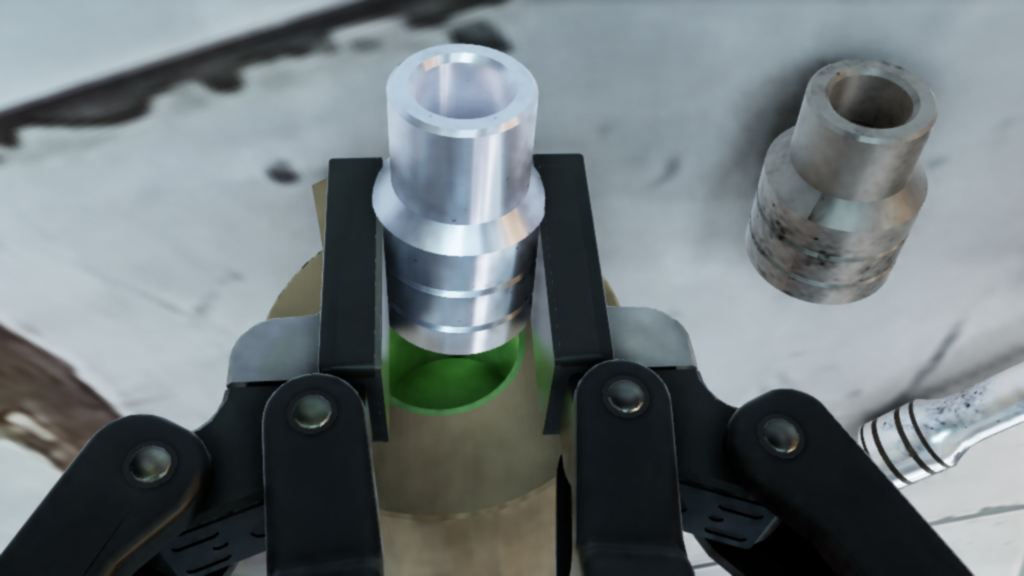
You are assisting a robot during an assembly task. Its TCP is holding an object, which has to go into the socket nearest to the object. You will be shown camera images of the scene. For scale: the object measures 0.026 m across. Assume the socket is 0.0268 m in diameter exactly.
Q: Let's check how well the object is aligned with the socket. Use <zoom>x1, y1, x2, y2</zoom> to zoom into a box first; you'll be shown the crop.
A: <zoom>240, 0, 720, 480</zoom>
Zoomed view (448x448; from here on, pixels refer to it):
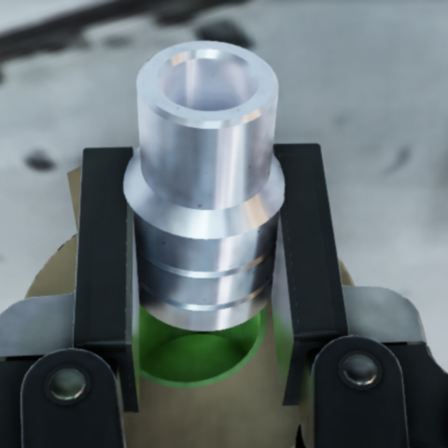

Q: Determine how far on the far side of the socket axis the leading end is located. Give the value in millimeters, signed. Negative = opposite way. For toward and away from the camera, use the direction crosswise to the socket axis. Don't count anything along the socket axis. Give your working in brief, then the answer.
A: Leading end at [203, 275], socket at [188, 320]
Gap along the axis ≈ 12.6 mm
Pushed straight in, it lands at [207, 315]
Its miss has a component of 1.9 px further from the camera
Scale that way ≈ 4.37 px/mm
Offset = 1.9 / 4.37 = 0.4 mm
Answer: 0.4

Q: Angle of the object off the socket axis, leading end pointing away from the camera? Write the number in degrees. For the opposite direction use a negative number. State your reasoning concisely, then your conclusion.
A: If it were straight, the object would be seen about 37° from end-on
It's seen about 41° from end-on
Its rear end leans 41 - 37 = 4° further from the camera, so its leading end points nearer to the camera
Answer: -4

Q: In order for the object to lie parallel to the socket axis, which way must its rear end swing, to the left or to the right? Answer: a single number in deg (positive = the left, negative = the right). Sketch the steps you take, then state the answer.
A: Leading end at [203, 275]
30 mm back along its center line: [206, 145]
If it were straight, that would be at [190, 154]
The difference has a component of 17.5 px to the right
At about 6.66 px/mm, that's 17.5 / 6.66 = 2.6 mm
Its rear end leans asin(2.6 / 30) = 5° that way, so its leading end points to the left
Answer: 5
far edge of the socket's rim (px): [182, 264]
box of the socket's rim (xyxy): [117, 263, 260, 382]
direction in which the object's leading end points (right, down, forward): [-0.06, 0.66, 0.75]
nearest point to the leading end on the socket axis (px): [183, 279]
